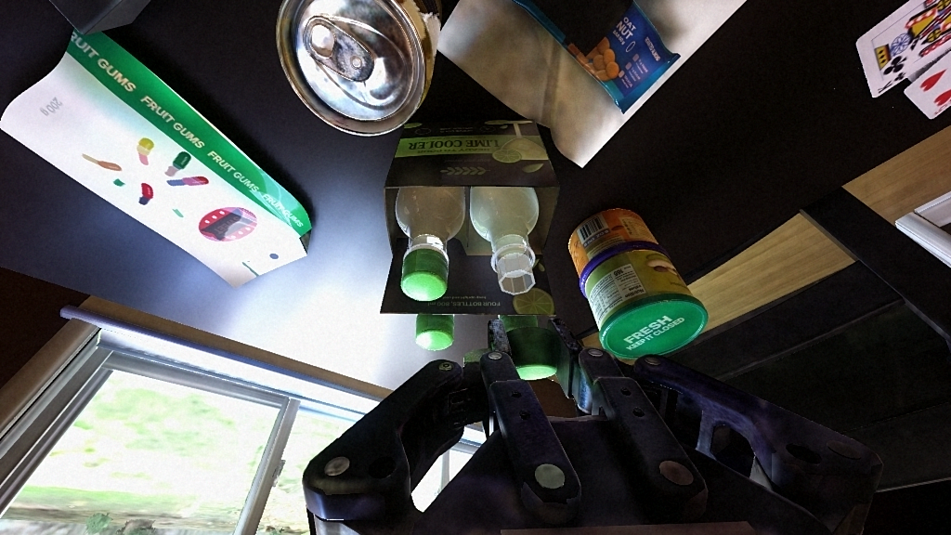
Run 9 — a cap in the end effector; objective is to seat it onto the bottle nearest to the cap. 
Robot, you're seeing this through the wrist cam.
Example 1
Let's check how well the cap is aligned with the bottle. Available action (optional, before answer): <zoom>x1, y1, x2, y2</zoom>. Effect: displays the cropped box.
<zoom>440, 220, 610, 390</zoom>
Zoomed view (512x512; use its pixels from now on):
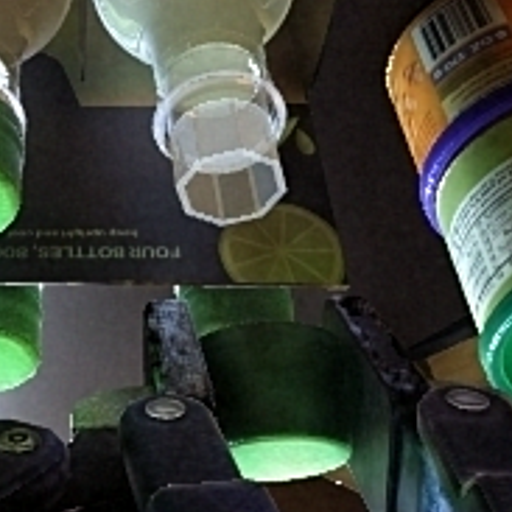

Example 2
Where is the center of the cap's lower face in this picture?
(260, 352)

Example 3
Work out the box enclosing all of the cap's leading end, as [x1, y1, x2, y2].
[181, 320, 341, 380]

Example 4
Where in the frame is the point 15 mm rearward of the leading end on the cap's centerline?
(271, 444)

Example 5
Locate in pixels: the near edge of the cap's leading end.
(254, 321)

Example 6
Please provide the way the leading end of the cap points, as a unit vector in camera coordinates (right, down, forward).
[-0.03, -0.83, 0.55]

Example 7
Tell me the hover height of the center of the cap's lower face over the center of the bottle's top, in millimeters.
34.5 mm

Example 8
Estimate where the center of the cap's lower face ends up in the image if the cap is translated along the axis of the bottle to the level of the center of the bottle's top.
(232, 195)

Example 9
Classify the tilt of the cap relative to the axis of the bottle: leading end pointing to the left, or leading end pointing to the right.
right

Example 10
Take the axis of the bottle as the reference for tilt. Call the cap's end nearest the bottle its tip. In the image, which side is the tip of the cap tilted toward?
Right

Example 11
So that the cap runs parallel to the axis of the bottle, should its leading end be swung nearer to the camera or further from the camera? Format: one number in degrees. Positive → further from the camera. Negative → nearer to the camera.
+12

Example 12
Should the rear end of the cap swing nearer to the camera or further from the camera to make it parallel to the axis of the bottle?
nearer

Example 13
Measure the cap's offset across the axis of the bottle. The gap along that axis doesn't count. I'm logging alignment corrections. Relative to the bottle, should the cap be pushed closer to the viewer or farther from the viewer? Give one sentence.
It should be pushed closer to the viewer.
